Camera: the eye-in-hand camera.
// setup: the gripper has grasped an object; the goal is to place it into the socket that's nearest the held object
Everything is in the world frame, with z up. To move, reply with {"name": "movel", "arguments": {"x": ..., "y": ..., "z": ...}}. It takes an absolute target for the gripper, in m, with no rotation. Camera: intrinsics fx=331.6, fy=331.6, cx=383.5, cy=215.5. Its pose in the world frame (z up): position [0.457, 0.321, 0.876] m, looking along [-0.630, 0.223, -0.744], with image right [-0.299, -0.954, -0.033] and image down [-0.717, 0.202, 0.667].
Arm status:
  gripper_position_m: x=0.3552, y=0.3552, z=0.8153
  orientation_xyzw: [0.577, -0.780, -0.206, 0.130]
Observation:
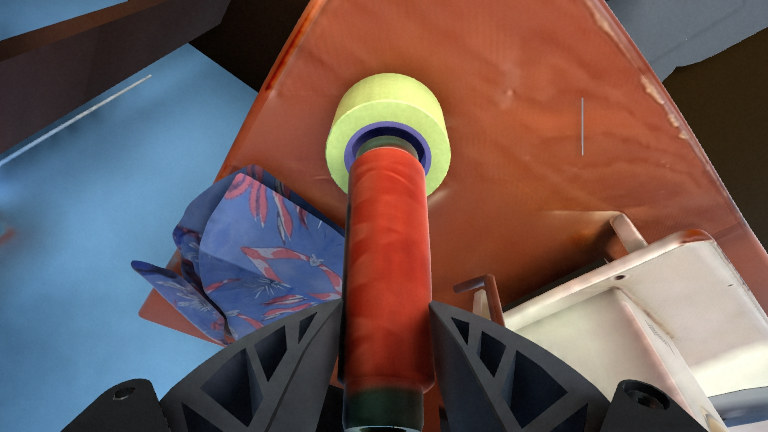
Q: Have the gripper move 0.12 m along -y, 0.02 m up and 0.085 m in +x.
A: {"name": "movel", "arguments": {"x": 0.4402, "y": 0.2352, "z": 0.8353}}
